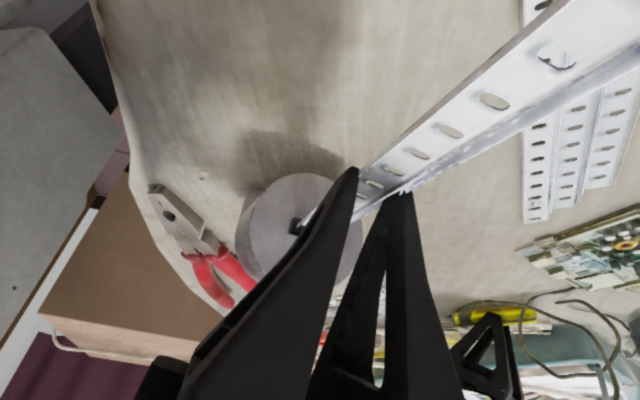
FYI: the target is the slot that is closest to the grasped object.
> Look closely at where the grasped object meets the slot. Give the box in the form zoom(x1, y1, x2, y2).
zoom(260, 190, 360, 290)
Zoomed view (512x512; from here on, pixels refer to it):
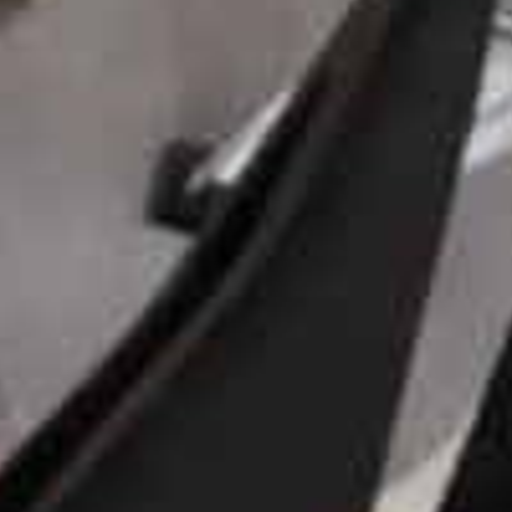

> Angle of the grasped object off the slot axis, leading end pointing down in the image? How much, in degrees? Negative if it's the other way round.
5

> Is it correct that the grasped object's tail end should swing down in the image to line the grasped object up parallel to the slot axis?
Yes

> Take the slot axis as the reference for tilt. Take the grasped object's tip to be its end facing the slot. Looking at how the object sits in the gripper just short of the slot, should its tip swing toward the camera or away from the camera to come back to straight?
Its tip should swing 2° toward the camera.

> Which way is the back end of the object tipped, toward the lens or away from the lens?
Toward the lens

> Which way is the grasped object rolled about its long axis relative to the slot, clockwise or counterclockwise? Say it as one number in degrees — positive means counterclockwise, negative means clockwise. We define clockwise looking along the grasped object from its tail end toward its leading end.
-4
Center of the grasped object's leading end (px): [258, 208]
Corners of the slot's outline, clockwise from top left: [175, 143], [352, 202], [333, 277], [154, 220]
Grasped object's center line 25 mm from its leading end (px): [331, 158]
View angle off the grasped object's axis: 19 deg
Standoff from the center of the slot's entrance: 0.9 mm
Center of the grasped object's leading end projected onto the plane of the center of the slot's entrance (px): [256, 209]
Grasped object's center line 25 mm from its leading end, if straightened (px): [346, 179]
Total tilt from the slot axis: 6 deg
